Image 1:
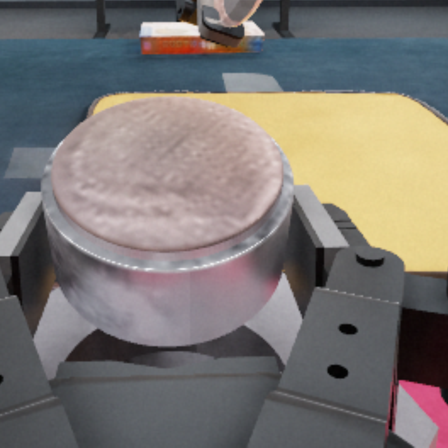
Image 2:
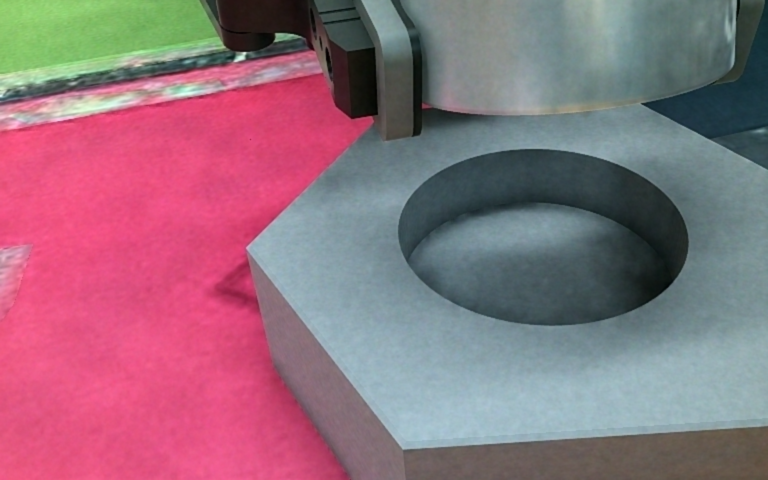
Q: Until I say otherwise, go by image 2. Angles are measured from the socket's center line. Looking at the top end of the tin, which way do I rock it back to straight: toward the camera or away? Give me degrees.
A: Toward the camera, 15°
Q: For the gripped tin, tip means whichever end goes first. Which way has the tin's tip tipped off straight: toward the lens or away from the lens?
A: Toward the lens, by 15°.
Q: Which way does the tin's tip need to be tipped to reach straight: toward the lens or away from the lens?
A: Away from the lens, by 15°.
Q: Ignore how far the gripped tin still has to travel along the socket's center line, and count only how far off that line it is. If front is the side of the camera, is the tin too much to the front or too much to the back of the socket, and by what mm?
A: Too much to the front, 4.2 mm.
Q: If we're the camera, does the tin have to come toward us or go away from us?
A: away from us
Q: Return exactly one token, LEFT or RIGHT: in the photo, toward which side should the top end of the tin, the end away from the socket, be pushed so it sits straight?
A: RIGHT
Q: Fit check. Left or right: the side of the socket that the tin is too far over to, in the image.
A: Right
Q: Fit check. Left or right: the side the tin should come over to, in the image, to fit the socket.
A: Left
